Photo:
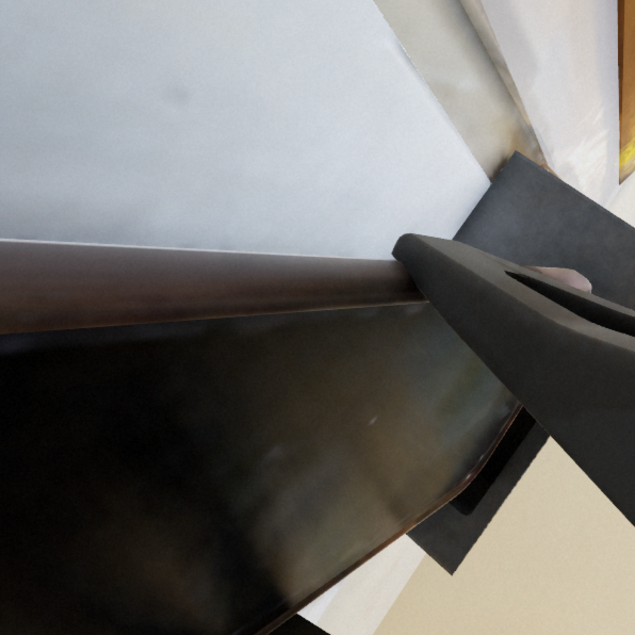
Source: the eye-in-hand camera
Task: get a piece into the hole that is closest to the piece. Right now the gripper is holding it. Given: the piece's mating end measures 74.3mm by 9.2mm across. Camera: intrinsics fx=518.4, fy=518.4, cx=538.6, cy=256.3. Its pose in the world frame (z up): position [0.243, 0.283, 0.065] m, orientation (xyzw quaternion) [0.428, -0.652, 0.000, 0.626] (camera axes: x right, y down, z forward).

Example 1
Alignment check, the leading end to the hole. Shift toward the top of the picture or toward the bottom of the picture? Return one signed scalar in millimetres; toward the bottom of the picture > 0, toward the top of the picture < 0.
7
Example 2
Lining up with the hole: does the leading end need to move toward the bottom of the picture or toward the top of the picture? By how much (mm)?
7 mm down
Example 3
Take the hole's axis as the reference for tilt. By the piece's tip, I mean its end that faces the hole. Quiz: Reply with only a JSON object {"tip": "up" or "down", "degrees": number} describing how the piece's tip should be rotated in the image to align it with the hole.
{"tip": "down", "degrees": 6}
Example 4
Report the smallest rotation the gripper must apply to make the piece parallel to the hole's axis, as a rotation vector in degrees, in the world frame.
[4, -7, -12]
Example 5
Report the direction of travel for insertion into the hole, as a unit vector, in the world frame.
[-0.85, -0.52, 0.00]
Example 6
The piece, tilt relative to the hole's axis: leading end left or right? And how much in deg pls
13° right
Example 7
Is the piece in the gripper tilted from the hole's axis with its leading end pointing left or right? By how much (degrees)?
13° right
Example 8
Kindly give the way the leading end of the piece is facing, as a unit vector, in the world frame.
[-0.72, -0.68, 0.13]
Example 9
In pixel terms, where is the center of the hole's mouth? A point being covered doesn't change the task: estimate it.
[526, 402]
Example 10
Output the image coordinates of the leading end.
[524, 379]
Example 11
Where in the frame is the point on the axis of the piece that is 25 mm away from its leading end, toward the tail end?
[482, 397]
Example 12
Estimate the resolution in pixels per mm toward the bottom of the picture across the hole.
3.4
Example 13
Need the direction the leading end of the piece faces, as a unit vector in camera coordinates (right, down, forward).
[0.38, 0.04, 0.92]
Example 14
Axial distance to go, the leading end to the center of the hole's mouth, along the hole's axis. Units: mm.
Hard to tell from nearly end-on: roughly 1 to 19 mm. A look from the side would help.
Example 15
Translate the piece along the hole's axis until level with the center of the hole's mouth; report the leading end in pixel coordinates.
[528, 377]
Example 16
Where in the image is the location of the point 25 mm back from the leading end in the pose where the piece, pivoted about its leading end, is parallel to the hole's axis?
[504, 388]
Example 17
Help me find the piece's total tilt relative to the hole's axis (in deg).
15
